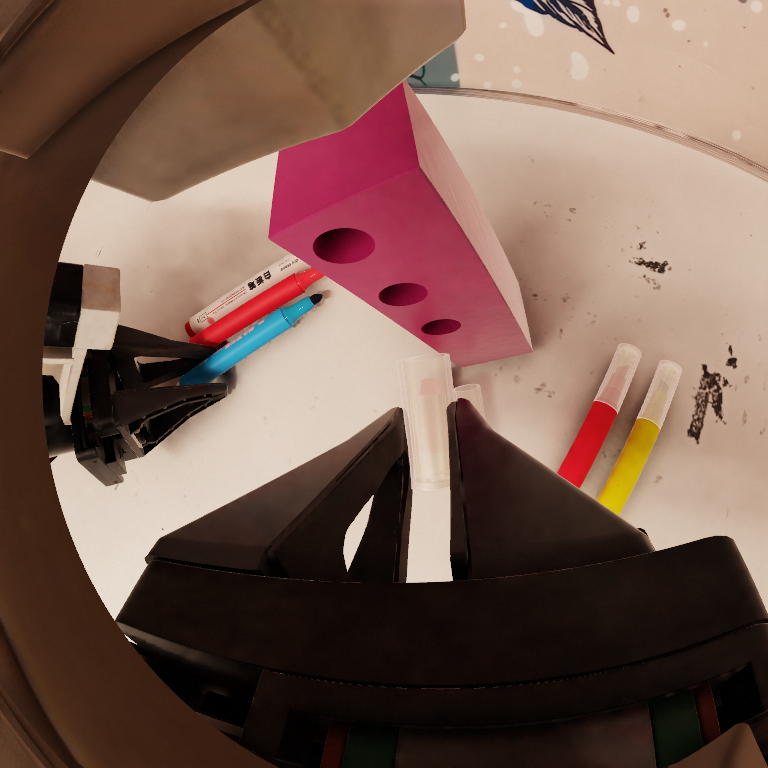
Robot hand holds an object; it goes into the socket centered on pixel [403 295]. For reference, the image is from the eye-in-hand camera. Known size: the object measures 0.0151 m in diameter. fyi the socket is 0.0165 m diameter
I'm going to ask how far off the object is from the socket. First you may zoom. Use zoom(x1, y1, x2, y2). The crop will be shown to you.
zoom(230, 120, 590, 480)
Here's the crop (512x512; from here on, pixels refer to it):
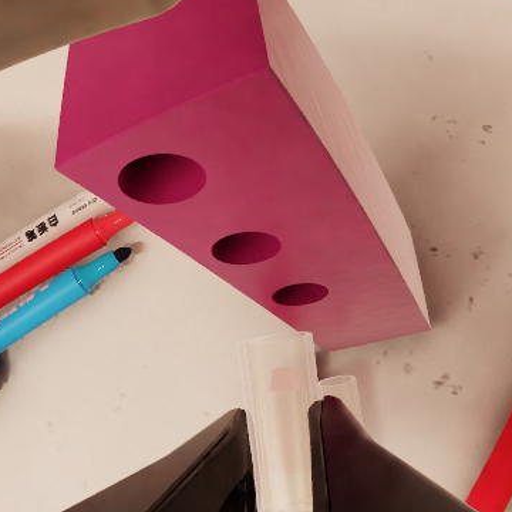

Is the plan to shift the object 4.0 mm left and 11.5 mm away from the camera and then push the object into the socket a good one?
No. Swing the object's rear end 12.0° toward the camera, pivoting on its leading end. Then make that move, and slide it straight in.
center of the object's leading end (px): (274, 337)
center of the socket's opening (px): (246, 249)
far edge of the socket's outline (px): (248, 264)
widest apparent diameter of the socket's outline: 70 px
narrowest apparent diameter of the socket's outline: 32 px
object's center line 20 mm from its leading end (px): (286, 438)
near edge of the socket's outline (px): (243, 232)
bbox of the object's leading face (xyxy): [236, 331, 312, 343]
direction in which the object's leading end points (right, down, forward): [-0.11, -0.99, 0.05]
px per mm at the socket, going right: 4.3
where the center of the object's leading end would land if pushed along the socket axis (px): (261, 222)
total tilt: 12.0°
